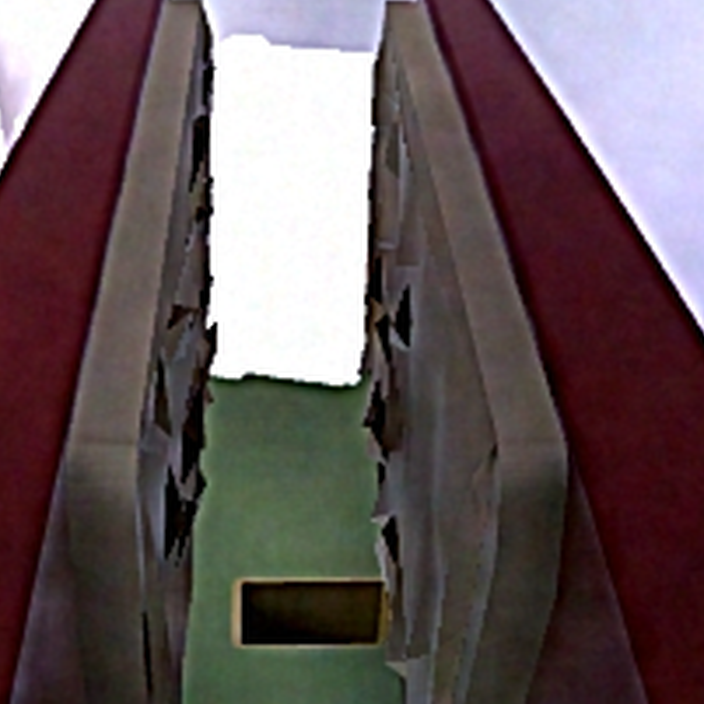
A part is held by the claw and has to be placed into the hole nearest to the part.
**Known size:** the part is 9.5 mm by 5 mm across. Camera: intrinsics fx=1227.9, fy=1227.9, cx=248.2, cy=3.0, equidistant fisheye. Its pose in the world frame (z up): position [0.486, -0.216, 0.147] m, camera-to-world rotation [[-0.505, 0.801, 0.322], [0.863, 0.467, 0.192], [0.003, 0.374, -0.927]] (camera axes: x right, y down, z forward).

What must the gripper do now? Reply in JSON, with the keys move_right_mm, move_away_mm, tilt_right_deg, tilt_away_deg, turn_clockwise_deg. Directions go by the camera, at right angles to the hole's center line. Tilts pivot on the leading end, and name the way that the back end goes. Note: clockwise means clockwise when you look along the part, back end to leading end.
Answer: {"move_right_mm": 2.4, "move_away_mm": -3.2, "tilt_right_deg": 0, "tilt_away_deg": -12, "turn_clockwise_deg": -17}

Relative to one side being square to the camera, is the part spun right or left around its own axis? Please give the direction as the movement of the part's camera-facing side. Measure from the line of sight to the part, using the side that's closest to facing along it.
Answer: Left

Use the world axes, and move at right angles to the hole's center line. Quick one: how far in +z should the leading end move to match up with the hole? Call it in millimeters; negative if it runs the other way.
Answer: 3

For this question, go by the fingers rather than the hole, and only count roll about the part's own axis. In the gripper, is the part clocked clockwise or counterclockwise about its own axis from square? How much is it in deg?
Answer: 16° clockwise

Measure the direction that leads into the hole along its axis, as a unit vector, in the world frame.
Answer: [0.86, 0.50, 0.00]

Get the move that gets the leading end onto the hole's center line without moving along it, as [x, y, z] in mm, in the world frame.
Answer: [-1.1, 1.9, 3.3]

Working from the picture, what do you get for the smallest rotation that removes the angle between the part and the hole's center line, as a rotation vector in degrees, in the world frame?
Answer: [-6, 10, 1]
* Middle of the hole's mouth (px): (314, 612)
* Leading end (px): (288, 369)
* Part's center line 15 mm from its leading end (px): (295, 140)
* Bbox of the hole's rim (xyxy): [239, 580, 392, 645]
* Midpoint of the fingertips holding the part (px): (289, 170)
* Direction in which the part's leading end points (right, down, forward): [-0.01, 0.98, 0.18]
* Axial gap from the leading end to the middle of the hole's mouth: 20 mm
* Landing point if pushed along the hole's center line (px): (282, 578)
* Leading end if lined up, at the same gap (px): (326, 403)
